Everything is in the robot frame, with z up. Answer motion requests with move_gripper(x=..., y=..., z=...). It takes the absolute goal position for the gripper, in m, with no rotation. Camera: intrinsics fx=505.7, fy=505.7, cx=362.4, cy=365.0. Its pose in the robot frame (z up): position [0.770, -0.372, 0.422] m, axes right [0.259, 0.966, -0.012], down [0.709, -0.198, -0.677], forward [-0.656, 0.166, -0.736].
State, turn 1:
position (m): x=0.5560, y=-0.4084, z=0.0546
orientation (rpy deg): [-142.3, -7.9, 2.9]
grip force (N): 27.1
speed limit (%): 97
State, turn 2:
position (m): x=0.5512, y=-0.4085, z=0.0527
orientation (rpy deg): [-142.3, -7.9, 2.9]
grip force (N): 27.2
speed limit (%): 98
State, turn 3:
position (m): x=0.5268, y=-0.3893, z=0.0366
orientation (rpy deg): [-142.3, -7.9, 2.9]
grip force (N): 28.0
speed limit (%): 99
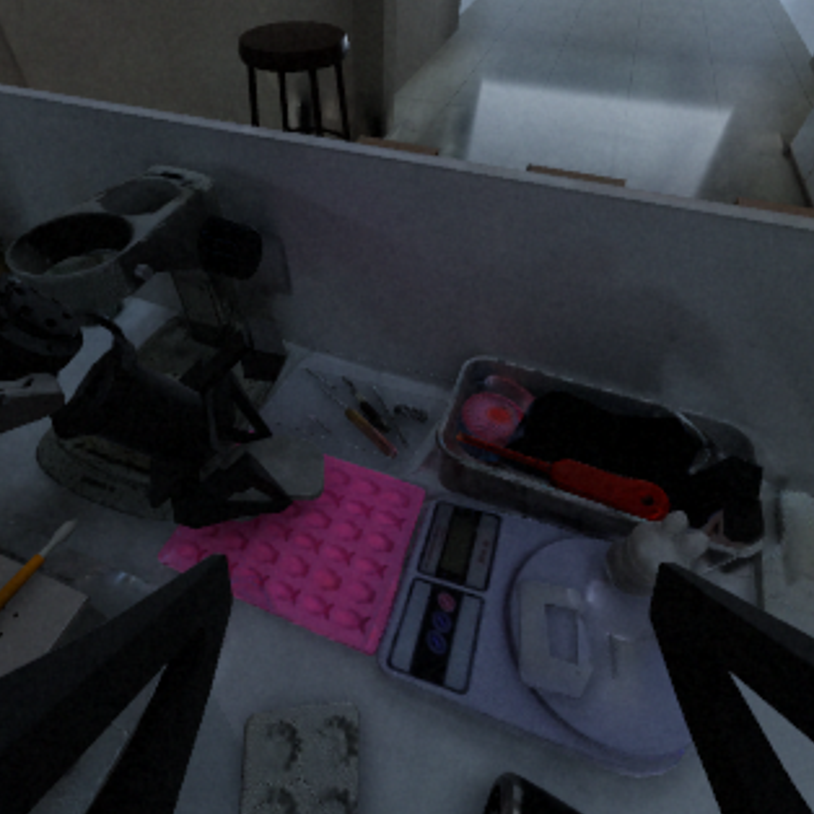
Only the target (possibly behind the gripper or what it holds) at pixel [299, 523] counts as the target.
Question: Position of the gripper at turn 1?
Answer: x=0.5560, y=-0.4084, z=0.0546
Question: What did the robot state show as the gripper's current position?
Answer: x=0.5268, y=-0.3893, z=0.0366
